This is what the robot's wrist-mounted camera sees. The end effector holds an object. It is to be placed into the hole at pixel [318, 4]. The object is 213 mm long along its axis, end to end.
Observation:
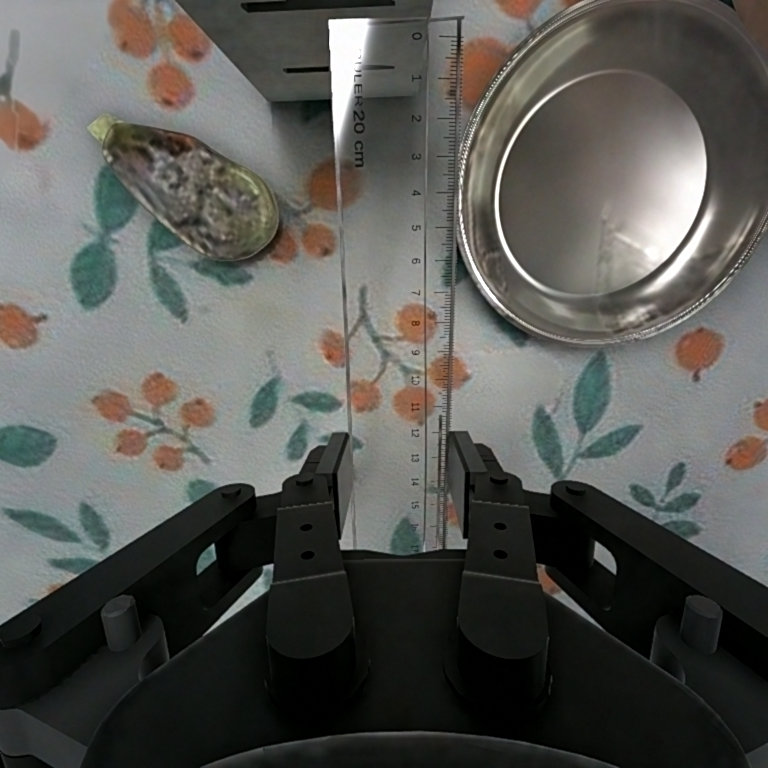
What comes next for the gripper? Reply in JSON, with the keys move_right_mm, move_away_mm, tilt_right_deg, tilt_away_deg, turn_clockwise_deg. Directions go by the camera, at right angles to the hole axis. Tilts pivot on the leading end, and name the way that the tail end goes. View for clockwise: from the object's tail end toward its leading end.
{"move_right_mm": -20.7, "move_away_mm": -2.0, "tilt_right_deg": 0, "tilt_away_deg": 2, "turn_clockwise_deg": 0}
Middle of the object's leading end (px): [395, 17]
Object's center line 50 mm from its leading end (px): [397, 213]
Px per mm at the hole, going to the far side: 2.0
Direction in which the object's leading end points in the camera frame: [-0.02, -0.95, -0.30]
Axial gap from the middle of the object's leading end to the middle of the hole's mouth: 2.3 mm
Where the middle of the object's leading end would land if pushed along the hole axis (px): [395, 6]
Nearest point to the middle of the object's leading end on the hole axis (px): [318, 14]
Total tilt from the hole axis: 2°
